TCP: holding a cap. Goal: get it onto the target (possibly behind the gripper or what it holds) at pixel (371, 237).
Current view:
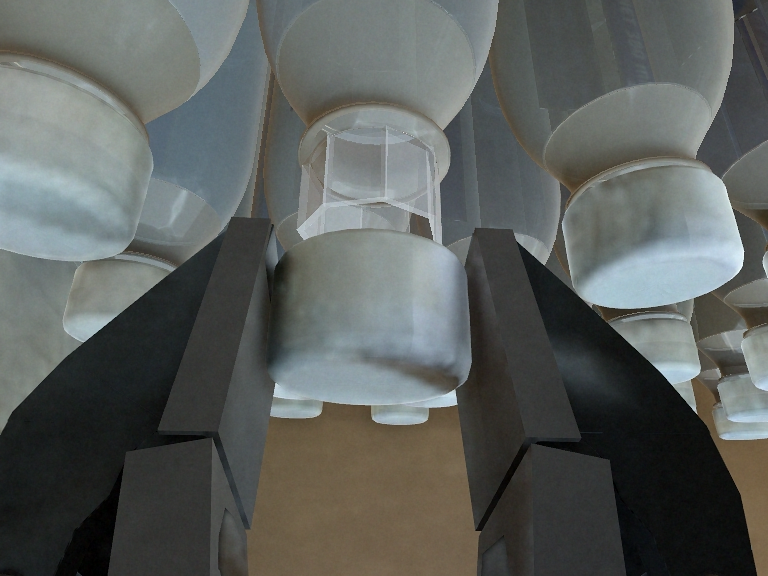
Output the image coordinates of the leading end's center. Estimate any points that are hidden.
[370, 279]

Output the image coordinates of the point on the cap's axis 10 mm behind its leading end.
[369, 334]

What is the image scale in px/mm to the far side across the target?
2.7

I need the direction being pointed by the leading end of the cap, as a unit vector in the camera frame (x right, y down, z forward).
[0.01, -0.90, 0.44]

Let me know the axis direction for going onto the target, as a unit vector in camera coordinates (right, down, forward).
[0.01, -0.92, 0.40]

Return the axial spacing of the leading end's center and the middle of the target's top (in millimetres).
10 mm

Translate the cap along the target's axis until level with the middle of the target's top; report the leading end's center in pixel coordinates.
[371, 230]

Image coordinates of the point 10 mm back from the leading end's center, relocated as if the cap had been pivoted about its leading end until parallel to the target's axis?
[369, 335]

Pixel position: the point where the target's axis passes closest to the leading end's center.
[370, 285]

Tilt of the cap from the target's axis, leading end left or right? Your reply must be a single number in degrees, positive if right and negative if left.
0

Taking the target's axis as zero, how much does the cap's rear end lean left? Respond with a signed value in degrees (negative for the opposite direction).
0

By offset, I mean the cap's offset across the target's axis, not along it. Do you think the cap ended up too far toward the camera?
Yes

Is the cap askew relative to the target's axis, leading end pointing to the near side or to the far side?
far side

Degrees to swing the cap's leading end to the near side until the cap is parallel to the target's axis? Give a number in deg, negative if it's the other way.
3
